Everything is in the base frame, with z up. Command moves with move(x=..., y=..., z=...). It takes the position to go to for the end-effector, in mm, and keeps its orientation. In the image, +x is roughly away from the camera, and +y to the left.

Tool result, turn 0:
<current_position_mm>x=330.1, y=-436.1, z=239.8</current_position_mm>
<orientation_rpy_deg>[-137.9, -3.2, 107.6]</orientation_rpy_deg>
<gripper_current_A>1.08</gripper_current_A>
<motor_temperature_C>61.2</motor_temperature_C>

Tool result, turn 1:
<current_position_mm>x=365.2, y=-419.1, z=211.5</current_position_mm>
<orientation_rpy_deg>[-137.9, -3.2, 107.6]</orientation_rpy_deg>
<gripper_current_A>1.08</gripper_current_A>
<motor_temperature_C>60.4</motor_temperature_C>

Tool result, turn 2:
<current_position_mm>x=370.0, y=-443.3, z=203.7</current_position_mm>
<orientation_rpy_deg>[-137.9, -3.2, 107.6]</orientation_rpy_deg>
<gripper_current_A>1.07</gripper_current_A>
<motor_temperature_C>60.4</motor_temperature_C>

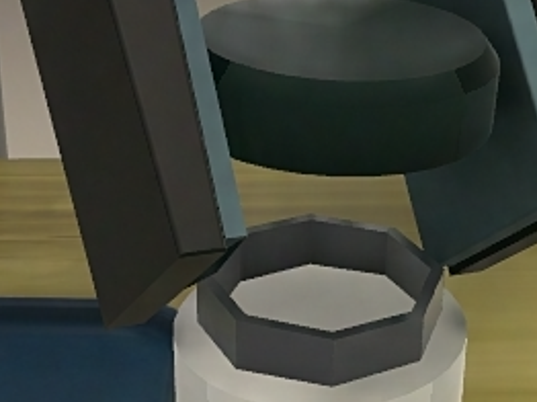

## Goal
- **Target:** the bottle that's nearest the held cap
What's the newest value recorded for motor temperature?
60.4 C

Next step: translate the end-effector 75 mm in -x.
move(x=295.0, y=-443.3, z=203.7)

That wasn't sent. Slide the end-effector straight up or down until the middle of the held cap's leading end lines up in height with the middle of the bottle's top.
move(x=370.0, y=-443.3, z=184.7)
